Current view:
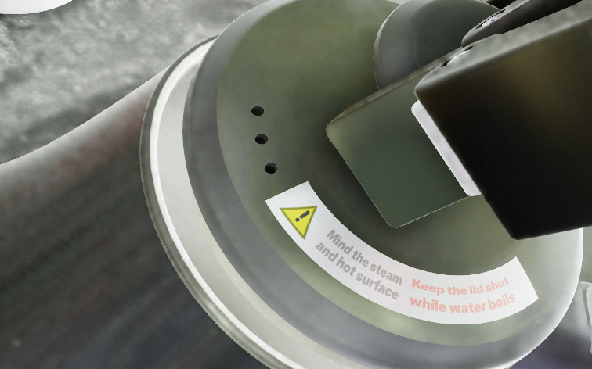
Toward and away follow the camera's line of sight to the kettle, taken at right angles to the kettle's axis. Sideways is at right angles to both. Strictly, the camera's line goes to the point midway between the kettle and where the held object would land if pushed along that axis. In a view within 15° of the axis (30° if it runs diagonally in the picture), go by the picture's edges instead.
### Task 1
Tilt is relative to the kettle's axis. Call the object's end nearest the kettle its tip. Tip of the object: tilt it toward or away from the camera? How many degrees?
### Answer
Toward, 4.0°
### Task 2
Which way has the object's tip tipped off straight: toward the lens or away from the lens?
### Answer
Away from the lens, by 4.0°.
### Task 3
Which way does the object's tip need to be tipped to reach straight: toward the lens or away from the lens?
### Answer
Toward the lens, by 4.0°.
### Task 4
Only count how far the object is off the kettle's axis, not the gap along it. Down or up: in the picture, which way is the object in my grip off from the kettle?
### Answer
down
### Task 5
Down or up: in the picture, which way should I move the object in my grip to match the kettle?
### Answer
up
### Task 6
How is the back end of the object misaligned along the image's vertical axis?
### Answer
Tilted up
